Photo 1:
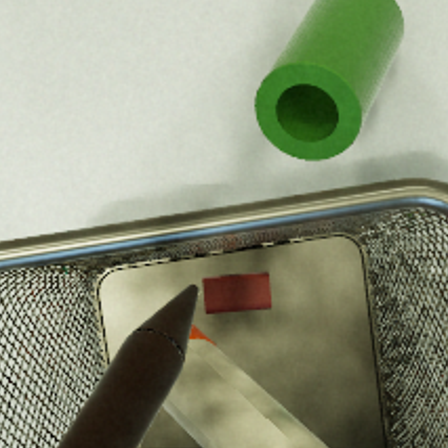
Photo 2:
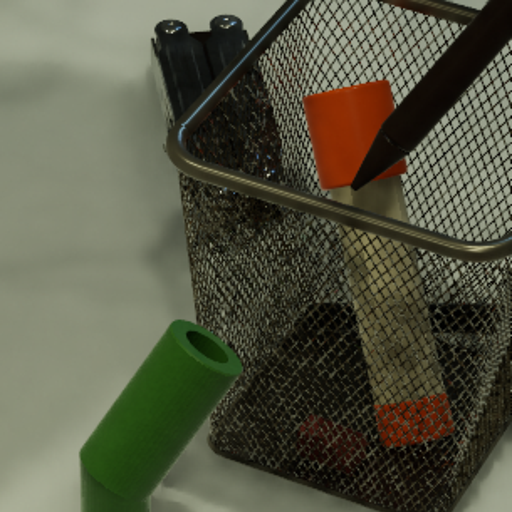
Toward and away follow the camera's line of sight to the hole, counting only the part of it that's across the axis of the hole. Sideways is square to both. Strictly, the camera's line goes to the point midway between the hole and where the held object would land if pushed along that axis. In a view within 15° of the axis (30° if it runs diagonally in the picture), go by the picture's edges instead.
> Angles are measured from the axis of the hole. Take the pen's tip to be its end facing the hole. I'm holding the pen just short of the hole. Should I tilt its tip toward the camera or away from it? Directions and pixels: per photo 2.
Away from the camera.

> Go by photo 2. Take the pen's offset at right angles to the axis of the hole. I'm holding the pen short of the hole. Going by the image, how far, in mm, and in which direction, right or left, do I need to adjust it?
6.2 mm, left

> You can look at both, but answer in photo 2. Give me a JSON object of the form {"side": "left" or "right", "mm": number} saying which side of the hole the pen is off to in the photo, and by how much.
{"side": "right", "mm": 6.2}

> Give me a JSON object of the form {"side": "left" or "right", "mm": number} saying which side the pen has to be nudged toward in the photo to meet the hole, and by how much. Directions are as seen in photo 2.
{"side": "left", "mm": 6.2}

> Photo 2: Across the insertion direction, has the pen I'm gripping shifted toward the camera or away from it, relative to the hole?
It has shifted away from the camera.

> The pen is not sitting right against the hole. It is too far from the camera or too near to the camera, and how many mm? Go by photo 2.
Too far from the camera, by 3.0 mm.

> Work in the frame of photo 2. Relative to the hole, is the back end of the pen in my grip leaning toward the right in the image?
Yes
